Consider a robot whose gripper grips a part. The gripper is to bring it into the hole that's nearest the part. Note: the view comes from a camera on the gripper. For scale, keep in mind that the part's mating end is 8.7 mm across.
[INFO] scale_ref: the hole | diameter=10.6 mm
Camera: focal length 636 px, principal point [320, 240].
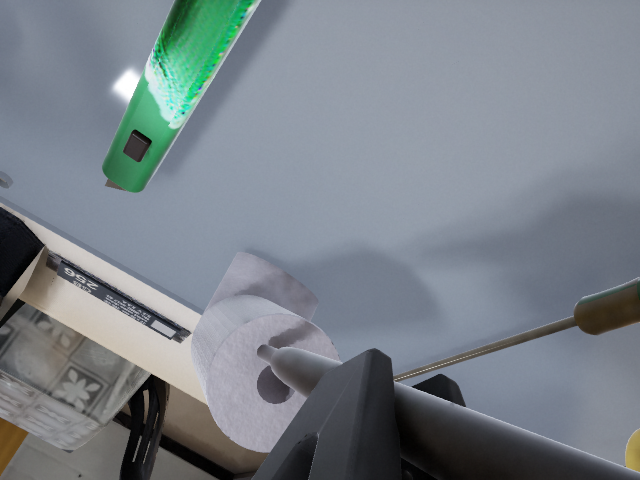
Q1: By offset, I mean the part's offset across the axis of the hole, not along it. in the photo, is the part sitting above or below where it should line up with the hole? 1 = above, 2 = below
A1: 1
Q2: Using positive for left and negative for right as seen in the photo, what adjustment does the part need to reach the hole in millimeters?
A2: -3.9 mm
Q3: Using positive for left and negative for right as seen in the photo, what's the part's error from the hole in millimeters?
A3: +3.9 mm
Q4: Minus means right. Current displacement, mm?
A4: 3.9 mm
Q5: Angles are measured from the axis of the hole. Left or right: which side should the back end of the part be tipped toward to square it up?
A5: Left
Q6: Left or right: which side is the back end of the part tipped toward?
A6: Right
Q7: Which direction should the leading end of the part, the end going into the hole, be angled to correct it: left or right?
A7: right
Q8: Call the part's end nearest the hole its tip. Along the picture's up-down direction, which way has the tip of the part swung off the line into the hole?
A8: Downward
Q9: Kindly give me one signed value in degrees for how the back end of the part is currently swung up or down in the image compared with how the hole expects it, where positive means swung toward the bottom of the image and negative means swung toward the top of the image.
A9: -2°
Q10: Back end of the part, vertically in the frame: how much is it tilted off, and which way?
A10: 2°, up
